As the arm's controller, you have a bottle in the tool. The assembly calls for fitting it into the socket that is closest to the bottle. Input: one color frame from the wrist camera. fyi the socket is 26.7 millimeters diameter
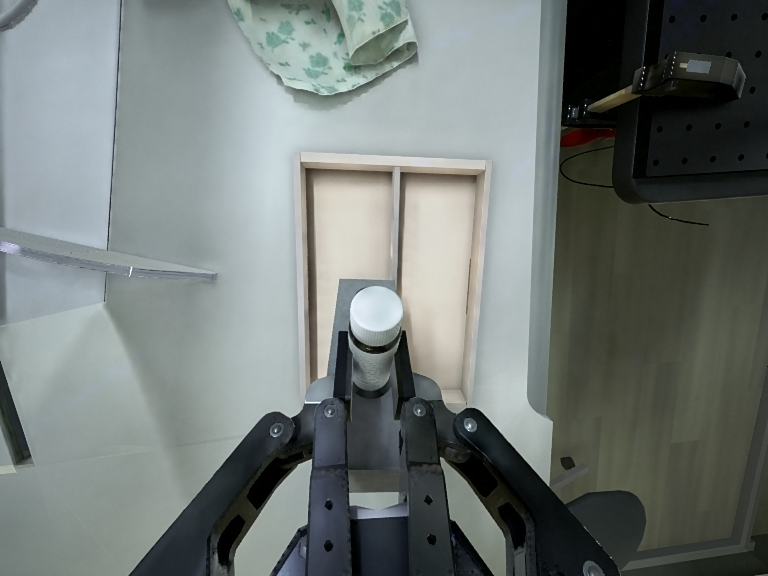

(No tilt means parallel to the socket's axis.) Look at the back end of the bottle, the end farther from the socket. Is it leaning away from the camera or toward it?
Toward it
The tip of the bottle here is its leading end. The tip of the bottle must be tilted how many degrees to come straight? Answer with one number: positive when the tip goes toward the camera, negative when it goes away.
+13.0°
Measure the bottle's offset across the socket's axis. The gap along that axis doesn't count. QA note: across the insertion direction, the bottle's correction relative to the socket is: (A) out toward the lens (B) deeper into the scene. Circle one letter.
A
